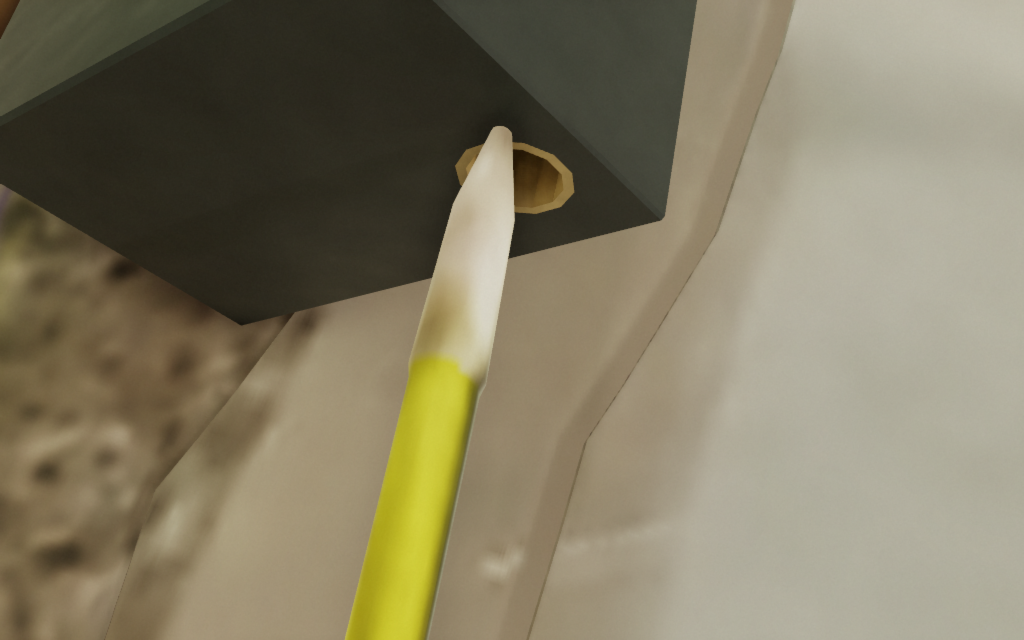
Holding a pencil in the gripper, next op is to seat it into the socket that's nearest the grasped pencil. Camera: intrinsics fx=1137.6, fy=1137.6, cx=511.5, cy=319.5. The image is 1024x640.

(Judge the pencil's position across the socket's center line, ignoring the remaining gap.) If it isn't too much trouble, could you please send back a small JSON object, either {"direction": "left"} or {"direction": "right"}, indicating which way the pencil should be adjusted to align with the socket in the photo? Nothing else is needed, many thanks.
{"direction": "right"}
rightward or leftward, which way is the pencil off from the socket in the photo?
leftward
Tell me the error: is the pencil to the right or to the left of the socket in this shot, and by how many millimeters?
To the left, 2 millimeters
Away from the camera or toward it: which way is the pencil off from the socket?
toward
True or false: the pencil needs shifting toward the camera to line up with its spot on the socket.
False
